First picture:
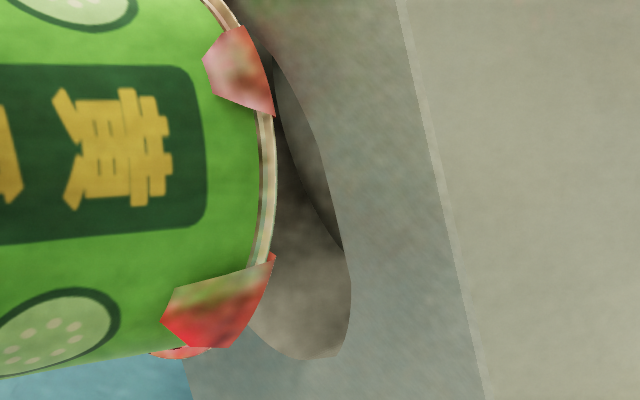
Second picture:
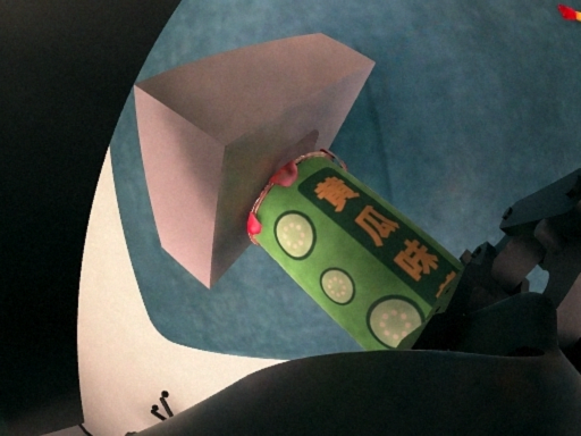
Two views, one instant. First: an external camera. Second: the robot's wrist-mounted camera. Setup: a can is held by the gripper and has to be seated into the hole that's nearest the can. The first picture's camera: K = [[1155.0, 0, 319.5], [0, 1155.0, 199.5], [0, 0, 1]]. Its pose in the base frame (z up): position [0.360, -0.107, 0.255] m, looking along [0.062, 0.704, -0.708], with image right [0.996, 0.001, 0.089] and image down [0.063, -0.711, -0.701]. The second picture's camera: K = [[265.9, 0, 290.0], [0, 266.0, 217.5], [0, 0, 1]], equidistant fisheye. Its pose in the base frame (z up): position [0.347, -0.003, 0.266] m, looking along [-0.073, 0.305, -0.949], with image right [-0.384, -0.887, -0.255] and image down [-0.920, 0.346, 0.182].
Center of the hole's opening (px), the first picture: (240,182)
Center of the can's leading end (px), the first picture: (160,165)
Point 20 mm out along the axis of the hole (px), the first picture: (139,220)
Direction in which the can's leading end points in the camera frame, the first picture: [0.75, -0.07, 0.66]
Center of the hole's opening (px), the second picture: (285,179)
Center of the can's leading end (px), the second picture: (294,199)
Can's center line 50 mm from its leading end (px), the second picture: (358,255)
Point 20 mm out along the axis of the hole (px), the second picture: (311,198)
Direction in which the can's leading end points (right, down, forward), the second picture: [-0.66, -0.61, 0.43]
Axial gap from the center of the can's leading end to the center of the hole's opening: 12.9 mm
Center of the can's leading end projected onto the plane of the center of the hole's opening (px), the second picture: (277,187)
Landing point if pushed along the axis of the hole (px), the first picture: (225,142)
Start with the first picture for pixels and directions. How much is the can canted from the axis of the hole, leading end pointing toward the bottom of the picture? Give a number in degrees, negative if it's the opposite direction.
13
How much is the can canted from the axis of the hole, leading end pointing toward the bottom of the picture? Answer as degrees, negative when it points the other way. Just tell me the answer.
13
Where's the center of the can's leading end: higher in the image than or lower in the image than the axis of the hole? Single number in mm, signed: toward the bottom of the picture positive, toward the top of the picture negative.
-7.6
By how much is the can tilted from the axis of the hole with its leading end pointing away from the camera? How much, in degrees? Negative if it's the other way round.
16
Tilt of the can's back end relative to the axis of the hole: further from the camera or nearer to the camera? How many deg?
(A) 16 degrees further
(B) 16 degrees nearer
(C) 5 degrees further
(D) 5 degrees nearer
B
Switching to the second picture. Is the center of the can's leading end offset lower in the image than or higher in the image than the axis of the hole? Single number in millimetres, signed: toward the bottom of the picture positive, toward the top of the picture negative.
6.7
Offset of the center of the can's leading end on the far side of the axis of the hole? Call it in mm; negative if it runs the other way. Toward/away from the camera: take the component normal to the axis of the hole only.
-3.7
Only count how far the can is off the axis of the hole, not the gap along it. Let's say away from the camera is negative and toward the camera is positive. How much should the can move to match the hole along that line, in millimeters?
-3.7 mm
